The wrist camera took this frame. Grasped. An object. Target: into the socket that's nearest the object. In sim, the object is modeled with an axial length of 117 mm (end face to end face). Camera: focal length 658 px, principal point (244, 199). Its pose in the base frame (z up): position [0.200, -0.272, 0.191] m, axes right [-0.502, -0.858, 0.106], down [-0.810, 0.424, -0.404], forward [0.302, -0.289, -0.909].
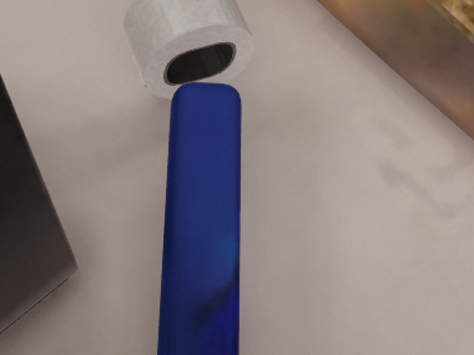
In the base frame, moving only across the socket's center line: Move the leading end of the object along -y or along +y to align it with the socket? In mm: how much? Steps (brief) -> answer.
Move right ≈ 0.9 mm, along [-0.15, -0.95, 0.27]
Move farther from the camera ≈ 3.0 mm, along [-0.04, -0.27, -0.96]
y: 0.9 × -0.95 + 3.0 × -0.27 = -1.7 mm
Final answer: -y, 1.7 mm
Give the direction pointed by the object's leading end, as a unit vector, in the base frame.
[0.86, -0.51, 0.05]
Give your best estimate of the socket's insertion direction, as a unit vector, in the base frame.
[0.99, -0.15, 0.00]
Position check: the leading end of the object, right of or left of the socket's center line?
Left
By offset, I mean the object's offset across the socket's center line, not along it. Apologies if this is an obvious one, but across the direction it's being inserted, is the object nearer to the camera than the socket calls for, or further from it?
nearer
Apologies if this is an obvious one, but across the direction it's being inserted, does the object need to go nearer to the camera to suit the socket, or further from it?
further
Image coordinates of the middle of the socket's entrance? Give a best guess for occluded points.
(200, 64)
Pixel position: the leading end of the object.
(206, 87)
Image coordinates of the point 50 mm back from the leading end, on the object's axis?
(200, 265)
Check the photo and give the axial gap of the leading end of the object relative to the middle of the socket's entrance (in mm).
9.4 mm
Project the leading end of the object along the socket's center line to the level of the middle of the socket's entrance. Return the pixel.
(194, 60)
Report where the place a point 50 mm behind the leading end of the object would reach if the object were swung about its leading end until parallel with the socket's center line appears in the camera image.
(276, 251)
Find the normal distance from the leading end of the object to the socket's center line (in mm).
3.2 mm
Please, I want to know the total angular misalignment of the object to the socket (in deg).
22°
